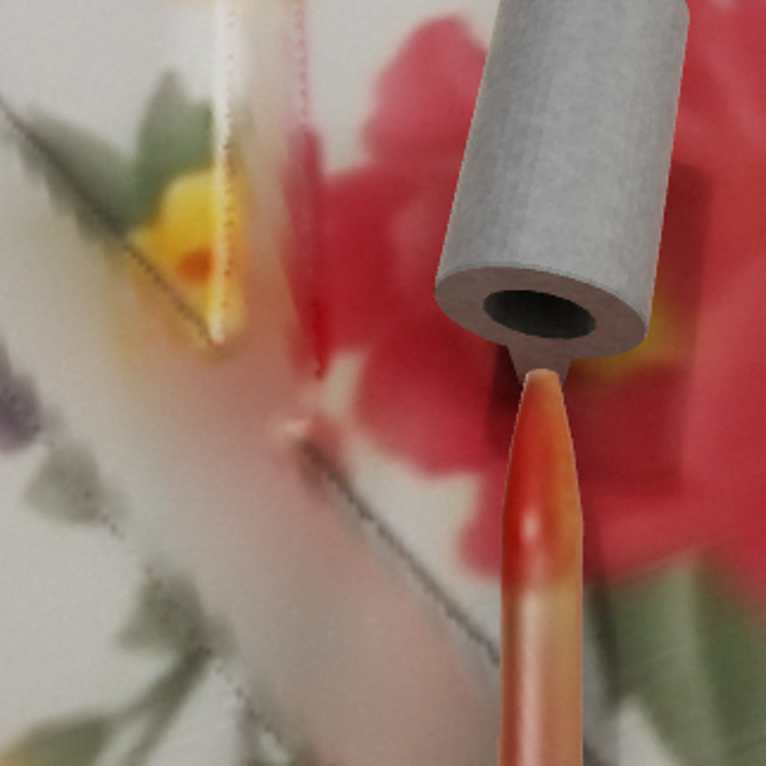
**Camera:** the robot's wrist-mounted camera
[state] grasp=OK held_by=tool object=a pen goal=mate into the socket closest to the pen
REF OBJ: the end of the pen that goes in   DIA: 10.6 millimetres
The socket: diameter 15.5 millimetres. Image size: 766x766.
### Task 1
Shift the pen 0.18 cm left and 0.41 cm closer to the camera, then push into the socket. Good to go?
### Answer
No. Swing the pen's rear end 9 degrees left, pivoting on its leading end. Then make that move, and push it straight in.
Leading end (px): [542, 375]
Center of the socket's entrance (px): [539, 315]
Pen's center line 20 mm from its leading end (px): [541, 525]
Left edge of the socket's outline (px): [482, 303]
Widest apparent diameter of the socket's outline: 115 px
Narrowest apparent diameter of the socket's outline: 44 px
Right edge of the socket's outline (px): [596, 326]
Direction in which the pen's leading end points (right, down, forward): [0.06, -0.81, 0.58]
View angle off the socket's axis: 68 degrees

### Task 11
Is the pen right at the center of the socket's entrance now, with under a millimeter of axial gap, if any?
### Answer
No
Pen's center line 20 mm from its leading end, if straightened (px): [516, 523]
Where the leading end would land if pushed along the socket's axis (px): [550, 329]
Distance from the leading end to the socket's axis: 0.45 cm
